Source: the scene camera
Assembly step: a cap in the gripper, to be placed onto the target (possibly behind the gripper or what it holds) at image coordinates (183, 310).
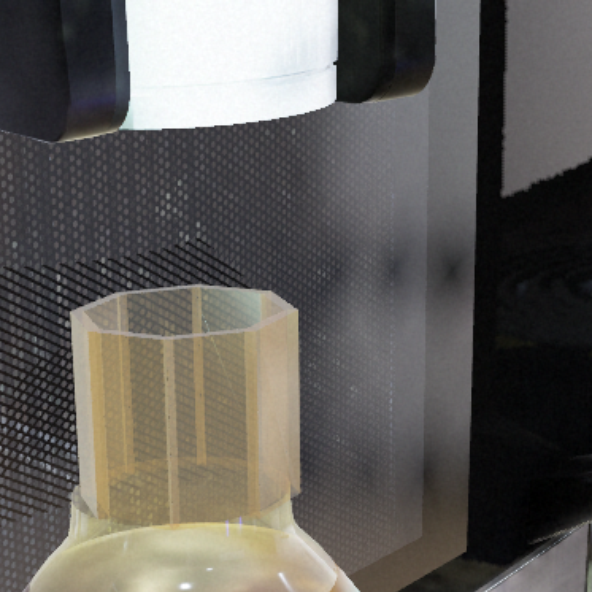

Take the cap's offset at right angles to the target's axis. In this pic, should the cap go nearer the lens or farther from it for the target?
Farther
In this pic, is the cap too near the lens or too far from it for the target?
Too near
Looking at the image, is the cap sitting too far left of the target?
No
